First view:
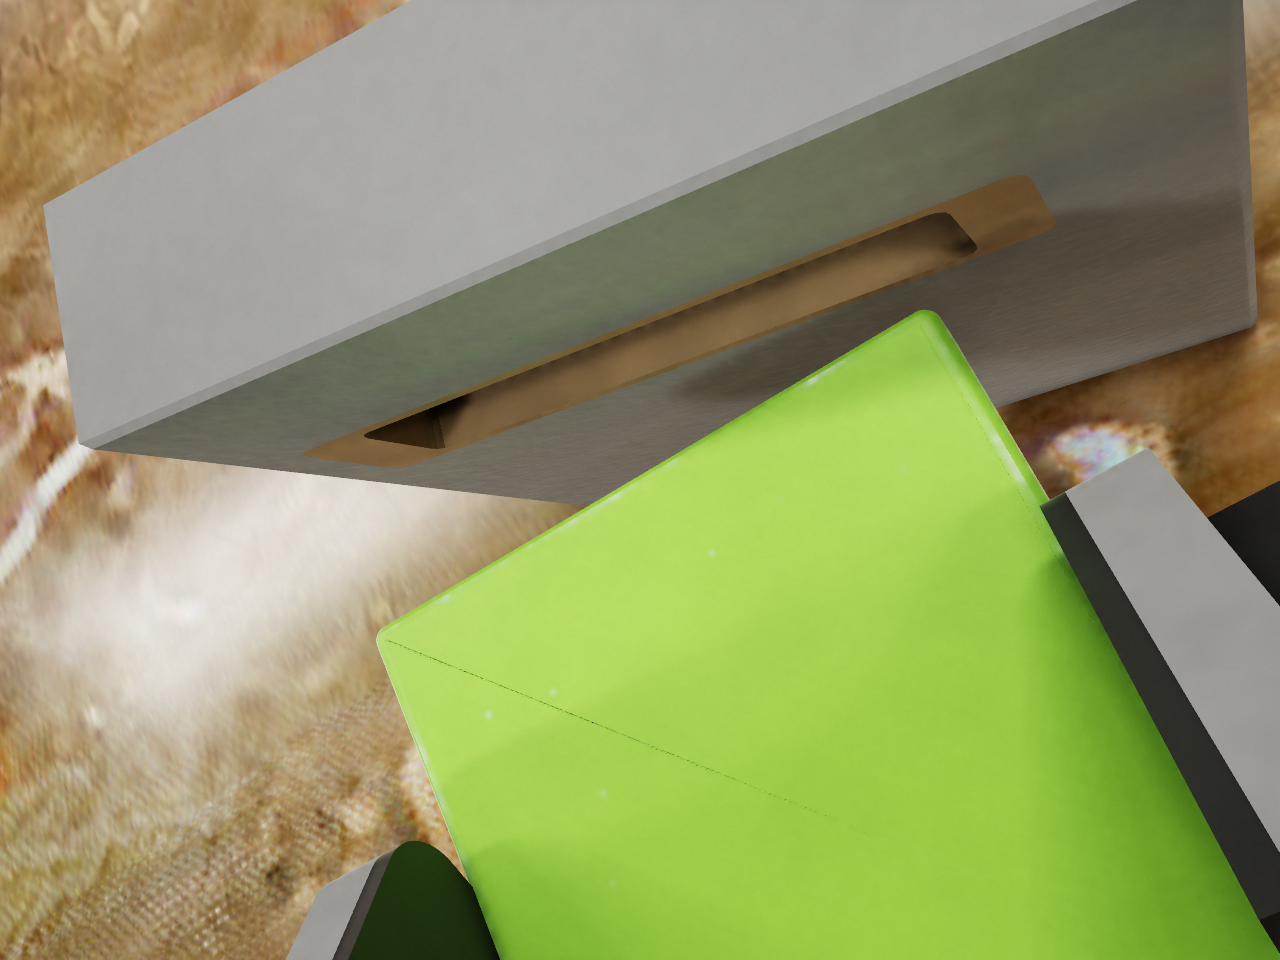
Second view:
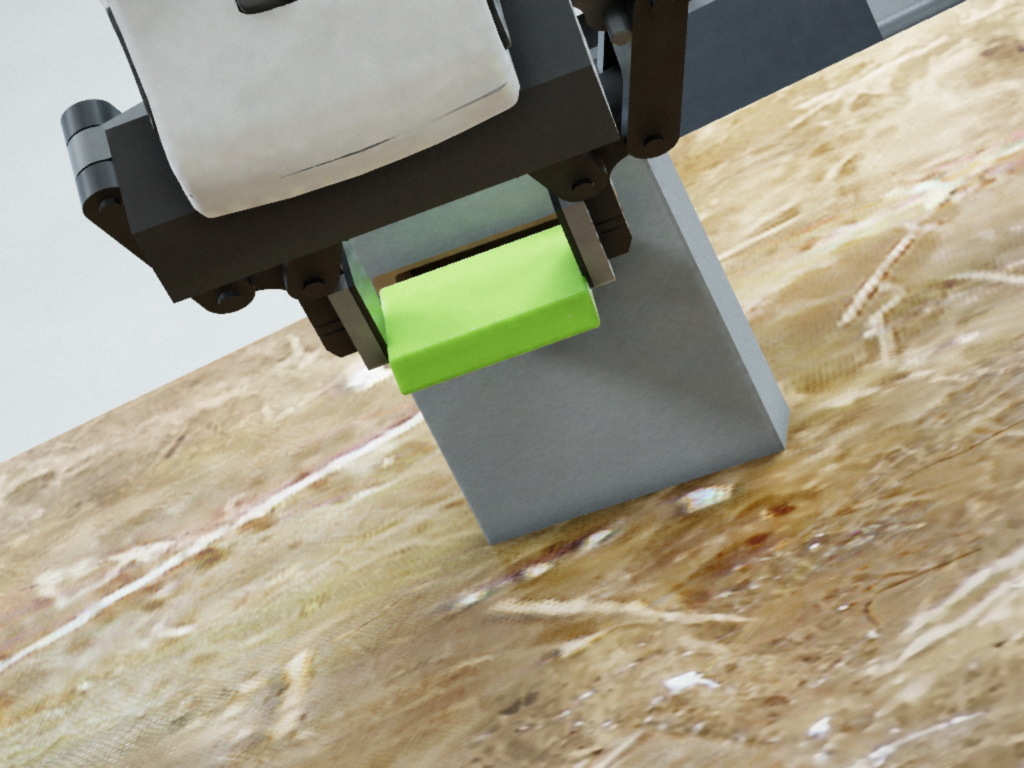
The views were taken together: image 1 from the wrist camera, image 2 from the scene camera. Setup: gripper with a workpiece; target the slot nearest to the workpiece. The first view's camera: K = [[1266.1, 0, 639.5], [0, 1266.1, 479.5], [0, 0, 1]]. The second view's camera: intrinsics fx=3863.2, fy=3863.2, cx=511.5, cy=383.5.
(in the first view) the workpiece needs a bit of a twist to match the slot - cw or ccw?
ccw
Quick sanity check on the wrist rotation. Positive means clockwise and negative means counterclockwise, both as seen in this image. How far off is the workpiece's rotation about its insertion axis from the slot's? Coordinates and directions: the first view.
5°
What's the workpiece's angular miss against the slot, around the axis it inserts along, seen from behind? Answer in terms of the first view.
5 degrees clockwise
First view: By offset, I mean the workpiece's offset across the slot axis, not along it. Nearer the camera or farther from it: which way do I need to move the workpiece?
Farther from it.
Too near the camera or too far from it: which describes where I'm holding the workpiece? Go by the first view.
Too near the camera.
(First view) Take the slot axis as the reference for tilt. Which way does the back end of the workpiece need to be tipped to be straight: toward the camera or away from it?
The back end needs to be tipped away from the camera.
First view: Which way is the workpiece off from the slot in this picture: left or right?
left
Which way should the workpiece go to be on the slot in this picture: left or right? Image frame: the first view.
right
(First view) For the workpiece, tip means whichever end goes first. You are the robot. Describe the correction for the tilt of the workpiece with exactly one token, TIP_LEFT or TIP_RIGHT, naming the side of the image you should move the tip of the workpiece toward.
TIP_RIGHT
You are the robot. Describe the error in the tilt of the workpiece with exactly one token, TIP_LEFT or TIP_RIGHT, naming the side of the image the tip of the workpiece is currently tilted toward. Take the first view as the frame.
TIP_LEFT
